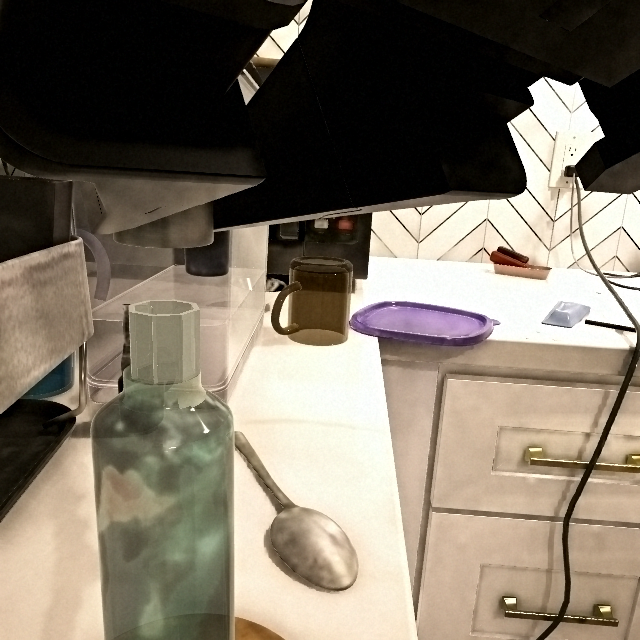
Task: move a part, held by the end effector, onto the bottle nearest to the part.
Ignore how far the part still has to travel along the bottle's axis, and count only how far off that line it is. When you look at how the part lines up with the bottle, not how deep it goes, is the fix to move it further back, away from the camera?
Yes
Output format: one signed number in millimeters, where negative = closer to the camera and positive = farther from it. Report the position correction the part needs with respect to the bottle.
3
